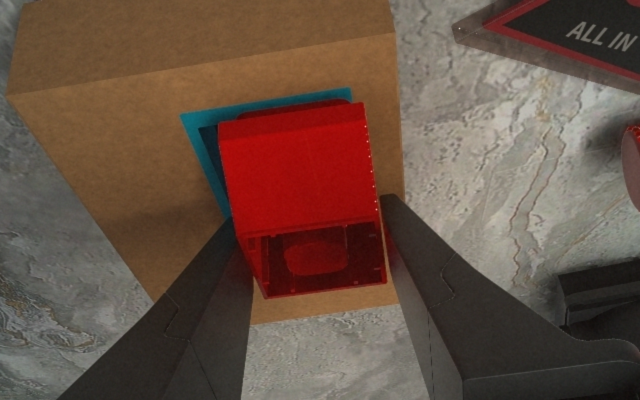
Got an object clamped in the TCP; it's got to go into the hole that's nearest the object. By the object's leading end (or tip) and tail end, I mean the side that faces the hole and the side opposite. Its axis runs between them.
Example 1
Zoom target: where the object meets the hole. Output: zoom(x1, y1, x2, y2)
zoom(150, 0, 520, 370)
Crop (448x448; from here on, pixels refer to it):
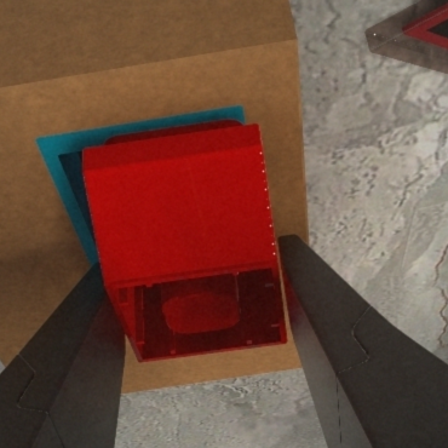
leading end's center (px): x=193, y=217
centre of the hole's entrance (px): x=171, y=237
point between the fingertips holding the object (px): x=206, y=257
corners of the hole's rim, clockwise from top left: x=57, y=154, x=230, y=127, x=258, y=300, x=126, y=320
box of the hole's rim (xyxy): [57, 127, 258, 320]
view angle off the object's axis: 54°
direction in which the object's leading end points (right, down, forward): [-0.08, -0.83, 0.56]
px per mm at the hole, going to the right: 4.6
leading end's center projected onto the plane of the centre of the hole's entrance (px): x=193, y=212

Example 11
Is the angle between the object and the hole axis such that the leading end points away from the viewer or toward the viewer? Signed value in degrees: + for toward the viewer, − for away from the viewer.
0

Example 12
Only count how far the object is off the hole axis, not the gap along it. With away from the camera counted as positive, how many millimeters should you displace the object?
8.4 mm

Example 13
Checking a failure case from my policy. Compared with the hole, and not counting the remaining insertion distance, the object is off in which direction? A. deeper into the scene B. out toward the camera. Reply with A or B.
B

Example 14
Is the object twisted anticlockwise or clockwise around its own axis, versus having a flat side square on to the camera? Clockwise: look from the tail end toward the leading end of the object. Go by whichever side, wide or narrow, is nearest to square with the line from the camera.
anticlockwise

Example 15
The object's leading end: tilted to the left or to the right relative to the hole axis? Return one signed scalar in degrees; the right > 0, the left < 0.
1
